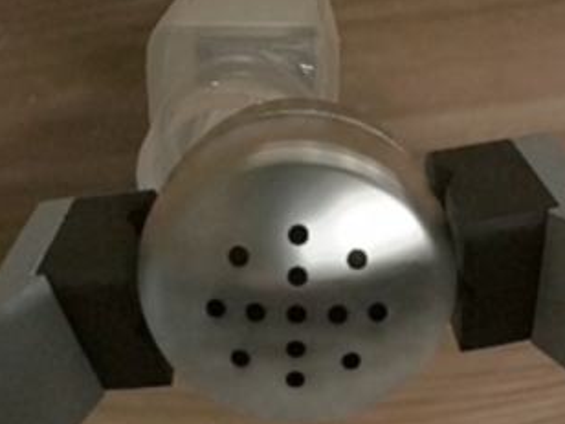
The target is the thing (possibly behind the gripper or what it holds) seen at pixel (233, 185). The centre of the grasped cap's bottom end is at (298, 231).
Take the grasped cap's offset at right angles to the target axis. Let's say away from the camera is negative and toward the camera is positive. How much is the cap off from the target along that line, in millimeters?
+4.1 mm

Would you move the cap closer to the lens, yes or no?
No

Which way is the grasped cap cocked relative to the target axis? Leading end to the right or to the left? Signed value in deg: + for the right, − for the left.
3

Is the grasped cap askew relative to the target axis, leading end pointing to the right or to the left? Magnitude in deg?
3° right

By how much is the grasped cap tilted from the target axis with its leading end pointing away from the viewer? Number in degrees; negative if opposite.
15

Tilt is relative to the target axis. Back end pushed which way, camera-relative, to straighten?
Away from the camera.
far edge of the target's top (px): (231, 265)
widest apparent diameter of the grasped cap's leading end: 264 px
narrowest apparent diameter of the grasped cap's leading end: 249 px
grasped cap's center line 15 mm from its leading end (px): (297, 280)
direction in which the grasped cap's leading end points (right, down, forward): [-0.02, -0.16, 0.99]
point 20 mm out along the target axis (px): (221, 264)
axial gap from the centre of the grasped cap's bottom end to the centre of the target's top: 18.1 mm
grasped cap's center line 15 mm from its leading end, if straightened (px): (303, 313)
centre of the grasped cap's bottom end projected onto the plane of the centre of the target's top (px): (295, 165)
